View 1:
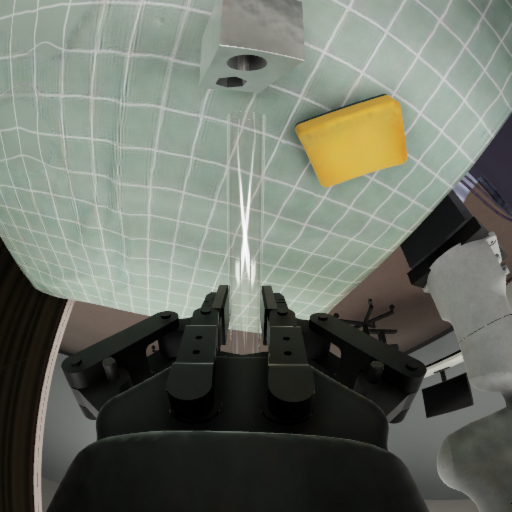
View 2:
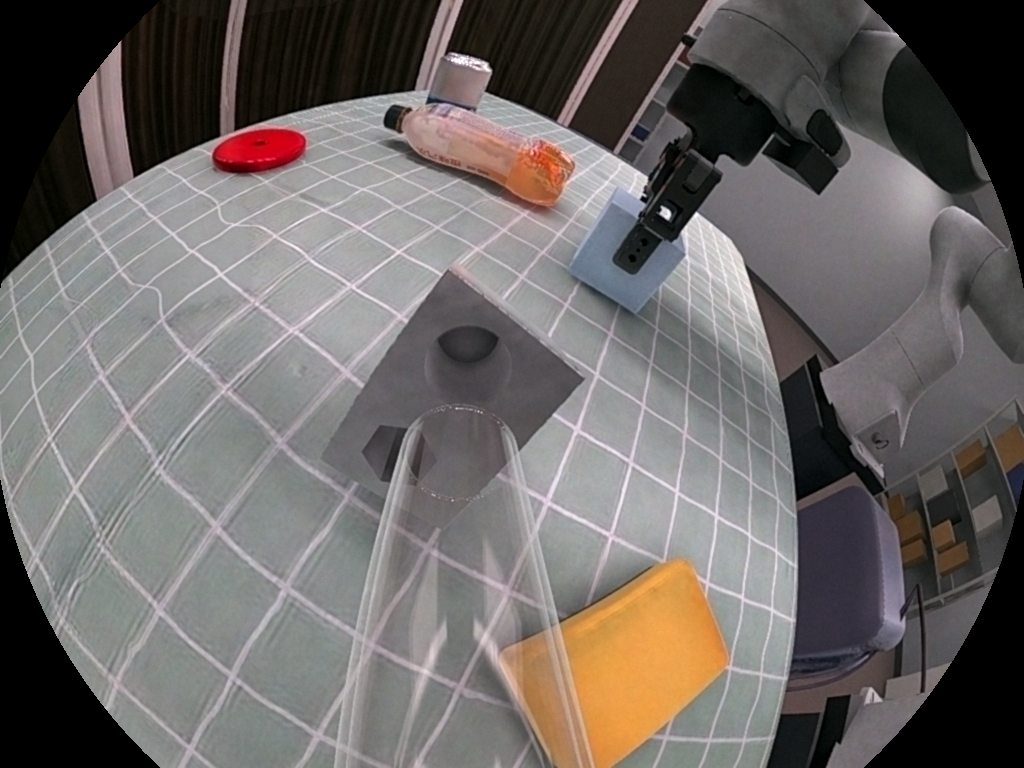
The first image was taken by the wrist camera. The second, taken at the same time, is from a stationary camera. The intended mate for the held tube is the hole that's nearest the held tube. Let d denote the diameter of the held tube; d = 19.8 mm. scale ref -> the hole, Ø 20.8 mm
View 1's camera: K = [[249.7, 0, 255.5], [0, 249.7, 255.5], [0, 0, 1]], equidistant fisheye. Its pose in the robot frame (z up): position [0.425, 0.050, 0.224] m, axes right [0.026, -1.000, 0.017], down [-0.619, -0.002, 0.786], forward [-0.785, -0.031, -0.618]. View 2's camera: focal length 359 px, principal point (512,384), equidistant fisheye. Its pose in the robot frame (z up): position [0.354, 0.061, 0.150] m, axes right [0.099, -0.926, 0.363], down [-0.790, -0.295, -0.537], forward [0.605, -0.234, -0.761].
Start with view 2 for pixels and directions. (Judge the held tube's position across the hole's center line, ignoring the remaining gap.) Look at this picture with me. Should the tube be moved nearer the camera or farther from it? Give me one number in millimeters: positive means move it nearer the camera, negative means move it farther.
+5.9 mm
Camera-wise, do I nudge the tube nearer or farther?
nearer
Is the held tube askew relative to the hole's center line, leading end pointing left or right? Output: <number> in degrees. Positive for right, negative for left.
0
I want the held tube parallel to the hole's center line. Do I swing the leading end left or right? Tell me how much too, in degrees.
0 degrees
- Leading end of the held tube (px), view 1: (246,115)
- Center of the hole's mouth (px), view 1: (246,63)
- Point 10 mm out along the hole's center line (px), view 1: (246,79)
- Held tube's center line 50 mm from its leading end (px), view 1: (245,207)
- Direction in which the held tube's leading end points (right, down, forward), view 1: [0.02, -0.94, -0.33]
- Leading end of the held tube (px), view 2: (459,456)
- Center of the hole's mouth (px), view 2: (468,368)
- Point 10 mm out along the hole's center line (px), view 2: (468,384)
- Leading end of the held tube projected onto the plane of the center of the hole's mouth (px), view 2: (461,391)
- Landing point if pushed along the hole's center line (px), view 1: (247,67)
